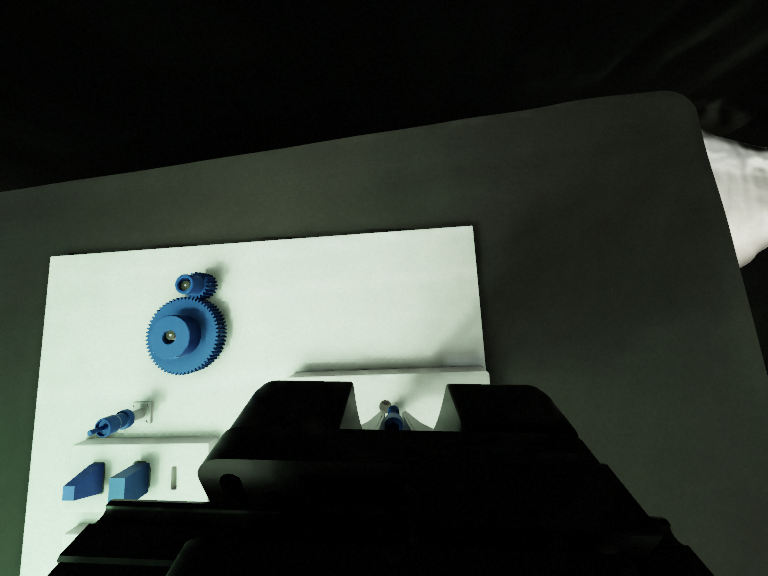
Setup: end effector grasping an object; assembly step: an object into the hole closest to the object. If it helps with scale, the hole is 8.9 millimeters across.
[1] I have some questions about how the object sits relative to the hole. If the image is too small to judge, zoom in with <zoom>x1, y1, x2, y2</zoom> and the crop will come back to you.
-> <zoom>330, 370, 430, 470</zoom>
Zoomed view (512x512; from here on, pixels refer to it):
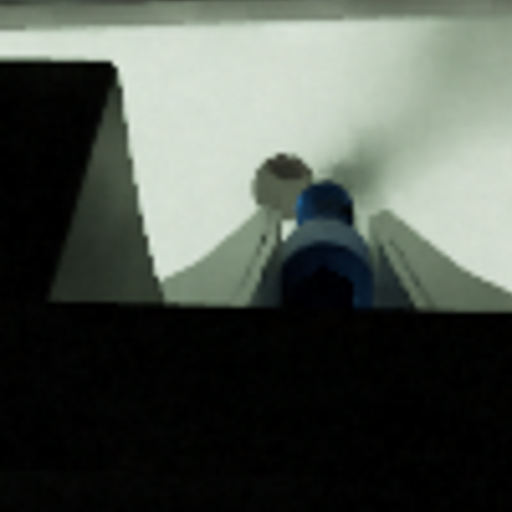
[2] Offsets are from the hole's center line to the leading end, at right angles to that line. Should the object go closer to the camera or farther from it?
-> Closer
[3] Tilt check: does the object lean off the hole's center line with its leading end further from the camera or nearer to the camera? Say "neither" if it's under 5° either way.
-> neither
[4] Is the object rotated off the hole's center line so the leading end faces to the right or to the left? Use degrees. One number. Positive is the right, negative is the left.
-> -1.0
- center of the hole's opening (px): [284, 188]
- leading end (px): [324, 210]
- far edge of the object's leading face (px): [321, 242]
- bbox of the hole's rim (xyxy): [252, 154, 316, 221]
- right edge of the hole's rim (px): [316, 193]
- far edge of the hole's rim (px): [280, 221]
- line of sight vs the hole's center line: 22.0°
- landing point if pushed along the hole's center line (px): [325, 206]
